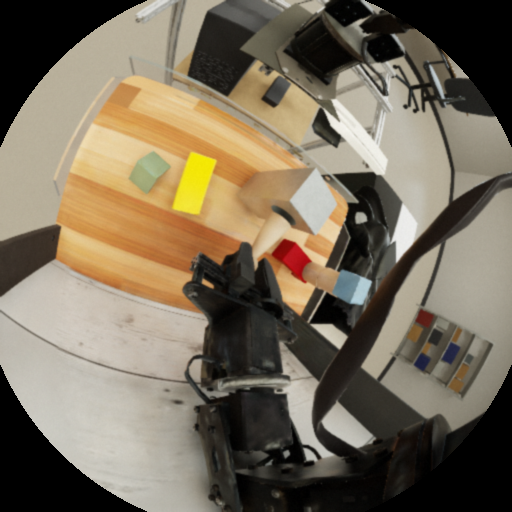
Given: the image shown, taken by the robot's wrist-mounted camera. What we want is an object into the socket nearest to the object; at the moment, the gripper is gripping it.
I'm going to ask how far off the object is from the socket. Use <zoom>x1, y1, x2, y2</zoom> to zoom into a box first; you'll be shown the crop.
<zoom>210, 180, 310, 280</zoom>
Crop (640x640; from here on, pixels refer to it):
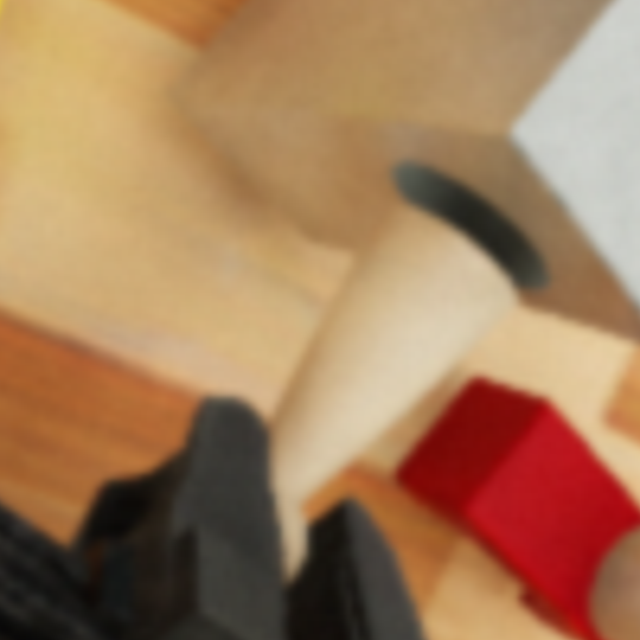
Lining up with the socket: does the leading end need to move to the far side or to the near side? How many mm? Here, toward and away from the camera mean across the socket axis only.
Hard to tell from this view: somewhere between 9.0 mm to the near side and 4.0 mm to the far side. I'd look again from closer, or from another side.
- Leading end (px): [450, 255]
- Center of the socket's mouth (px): [469, 227]
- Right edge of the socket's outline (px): [546, 288]
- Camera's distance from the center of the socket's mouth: 17.6 cm
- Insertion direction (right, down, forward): [0.61, -0.79, 0.06]
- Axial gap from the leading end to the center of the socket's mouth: 4.3 mm
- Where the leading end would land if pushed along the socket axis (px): [467, 232]
